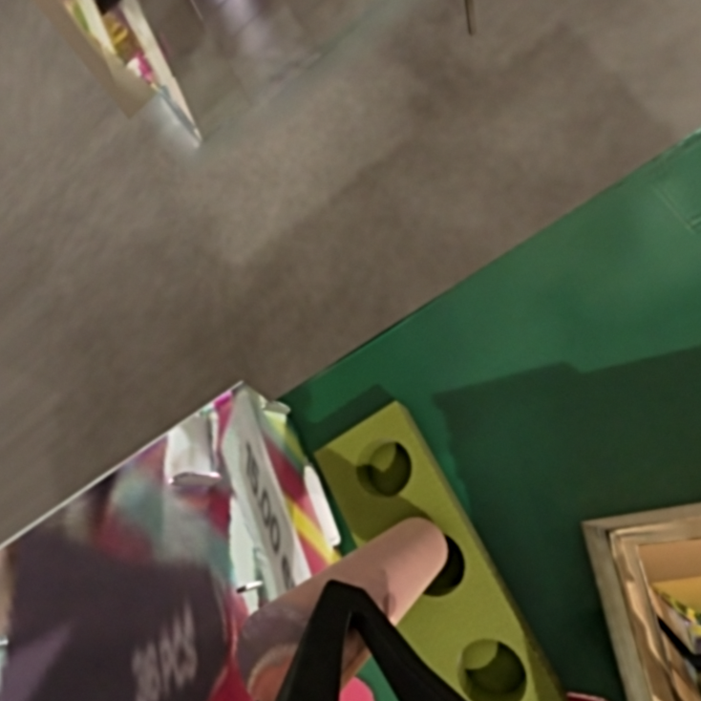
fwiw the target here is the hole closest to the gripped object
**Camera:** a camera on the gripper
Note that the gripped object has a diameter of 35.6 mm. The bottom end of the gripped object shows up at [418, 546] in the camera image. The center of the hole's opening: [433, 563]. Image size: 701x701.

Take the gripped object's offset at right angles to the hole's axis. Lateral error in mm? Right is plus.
-7.5 mm
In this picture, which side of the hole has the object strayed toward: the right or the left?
It has strayed toward the left.
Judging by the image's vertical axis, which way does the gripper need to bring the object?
Down
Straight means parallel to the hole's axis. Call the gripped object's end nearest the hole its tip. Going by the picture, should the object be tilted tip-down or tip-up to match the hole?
tip-down
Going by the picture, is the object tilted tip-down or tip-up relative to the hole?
tip-up
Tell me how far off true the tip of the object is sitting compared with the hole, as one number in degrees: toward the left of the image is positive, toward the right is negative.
-4.1°
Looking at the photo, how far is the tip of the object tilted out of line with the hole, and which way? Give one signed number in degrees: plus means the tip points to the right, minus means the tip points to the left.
4.1°
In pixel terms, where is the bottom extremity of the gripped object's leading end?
[420, 576]
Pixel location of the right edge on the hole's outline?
[465, 565]
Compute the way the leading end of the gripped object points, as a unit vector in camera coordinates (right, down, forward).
[0.38, -0.02, 0.92]
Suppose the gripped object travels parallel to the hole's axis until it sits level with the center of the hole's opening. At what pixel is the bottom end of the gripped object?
[420, 545]
